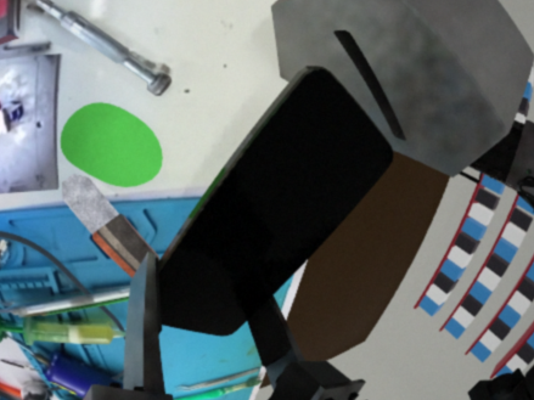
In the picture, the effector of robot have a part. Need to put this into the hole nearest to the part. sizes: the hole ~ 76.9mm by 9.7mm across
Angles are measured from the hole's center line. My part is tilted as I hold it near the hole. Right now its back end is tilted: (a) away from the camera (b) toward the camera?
a

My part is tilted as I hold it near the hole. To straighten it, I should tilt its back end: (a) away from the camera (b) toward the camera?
b

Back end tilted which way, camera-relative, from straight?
Away from the camera.

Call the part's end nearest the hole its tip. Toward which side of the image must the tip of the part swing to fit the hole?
Left

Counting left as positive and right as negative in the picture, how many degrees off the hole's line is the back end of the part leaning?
2°
